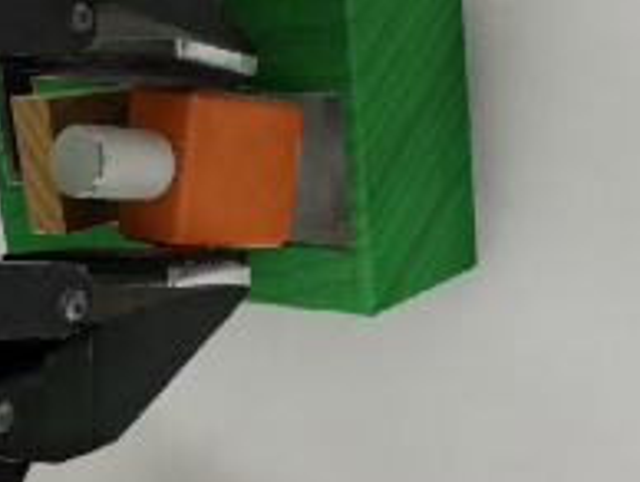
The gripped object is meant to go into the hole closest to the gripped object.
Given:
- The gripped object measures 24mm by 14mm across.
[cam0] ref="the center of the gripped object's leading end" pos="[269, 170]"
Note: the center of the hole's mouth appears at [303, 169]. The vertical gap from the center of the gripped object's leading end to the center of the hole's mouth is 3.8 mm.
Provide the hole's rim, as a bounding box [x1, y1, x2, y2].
[256, 90, 350, 249]
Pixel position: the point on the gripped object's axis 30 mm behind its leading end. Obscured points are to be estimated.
[113, 162]
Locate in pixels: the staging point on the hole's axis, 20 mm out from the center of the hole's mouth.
[214, 191]
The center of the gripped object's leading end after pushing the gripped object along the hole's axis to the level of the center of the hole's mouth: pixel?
[285, 166]
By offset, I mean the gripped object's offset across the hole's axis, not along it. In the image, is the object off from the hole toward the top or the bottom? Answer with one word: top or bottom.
top
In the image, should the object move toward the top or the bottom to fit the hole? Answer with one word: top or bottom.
bottom
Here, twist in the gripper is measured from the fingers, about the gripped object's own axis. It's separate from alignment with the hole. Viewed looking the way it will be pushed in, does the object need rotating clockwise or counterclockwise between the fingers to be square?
counterclockwise
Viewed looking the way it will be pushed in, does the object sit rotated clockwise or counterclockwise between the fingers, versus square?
clockwise
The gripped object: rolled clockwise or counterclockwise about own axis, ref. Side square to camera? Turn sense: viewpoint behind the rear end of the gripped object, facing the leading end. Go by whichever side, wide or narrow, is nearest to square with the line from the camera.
clockwise
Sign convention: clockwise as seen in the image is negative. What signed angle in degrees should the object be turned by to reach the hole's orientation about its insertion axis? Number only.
5
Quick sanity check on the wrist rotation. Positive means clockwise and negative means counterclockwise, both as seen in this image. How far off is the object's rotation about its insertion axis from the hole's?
5°
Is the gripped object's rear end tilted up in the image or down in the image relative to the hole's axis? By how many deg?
up, 12°
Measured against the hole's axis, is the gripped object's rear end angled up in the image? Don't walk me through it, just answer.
yes
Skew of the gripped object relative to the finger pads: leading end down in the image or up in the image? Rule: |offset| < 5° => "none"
none
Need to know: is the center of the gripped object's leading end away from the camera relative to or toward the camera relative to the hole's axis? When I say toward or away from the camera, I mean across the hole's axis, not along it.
away
